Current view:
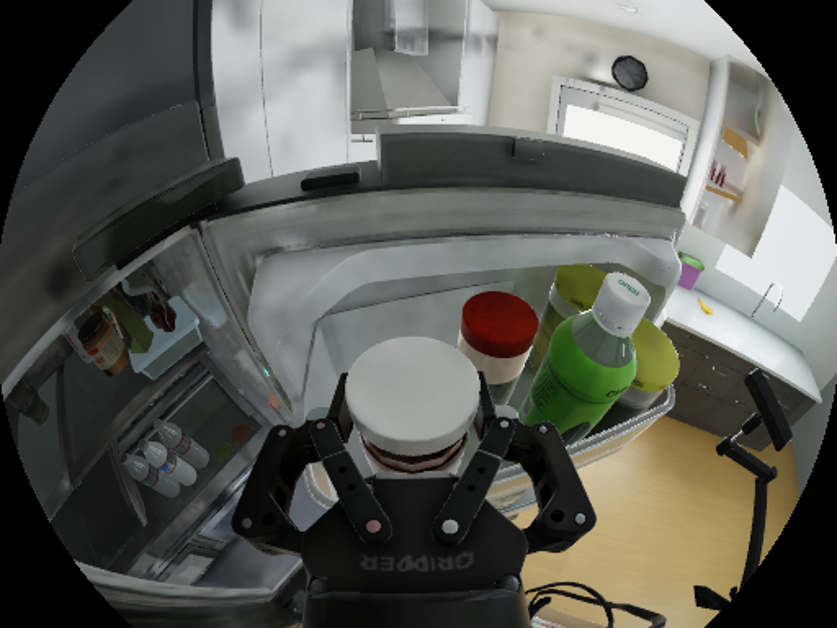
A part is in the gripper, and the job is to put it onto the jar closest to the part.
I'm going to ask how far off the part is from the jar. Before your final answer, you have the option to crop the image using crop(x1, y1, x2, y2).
crop(320, 270, 520, 470)
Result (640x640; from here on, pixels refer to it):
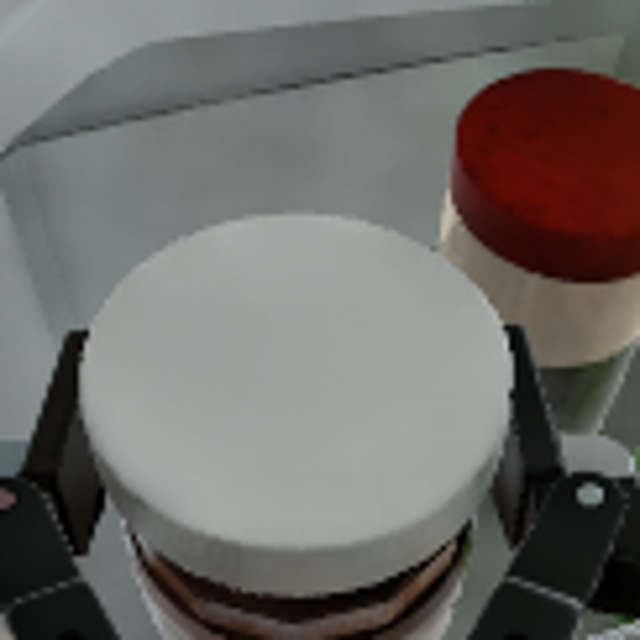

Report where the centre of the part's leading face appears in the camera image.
(297, 411)

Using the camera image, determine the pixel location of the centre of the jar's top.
(297, 458)

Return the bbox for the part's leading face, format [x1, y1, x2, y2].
[91, 267, 502, 596]

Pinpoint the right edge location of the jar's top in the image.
(473, 449)

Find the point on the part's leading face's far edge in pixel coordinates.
(292, 266)

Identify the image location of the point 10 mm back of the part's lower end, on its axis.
(296, 377)

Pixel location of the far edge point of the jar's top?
(293, 319)

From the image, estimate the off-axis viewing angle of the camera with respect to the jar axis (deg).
29

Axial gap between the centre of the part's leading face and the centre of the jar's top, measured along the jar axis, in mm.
13.2 mm

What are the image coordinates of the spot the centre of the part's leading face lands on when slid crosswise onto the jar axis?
(296, 423)

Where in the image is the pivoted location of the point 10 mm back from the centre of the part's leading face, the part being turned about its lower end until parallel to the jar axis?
(296, 380)

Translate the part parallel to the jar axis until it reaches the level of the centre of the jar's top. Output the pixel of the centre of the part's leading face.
(298, 446)

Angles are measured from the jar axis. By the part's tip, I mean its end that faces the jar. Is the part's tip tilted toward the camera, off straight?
Yes.

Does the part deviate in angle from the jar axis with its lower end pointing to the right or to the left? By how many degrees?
1 deg left

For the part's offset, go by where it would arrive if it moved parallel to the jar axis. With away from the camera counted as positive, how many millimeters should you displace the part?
-2.6 mm

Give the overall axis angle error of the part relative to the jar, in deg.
4
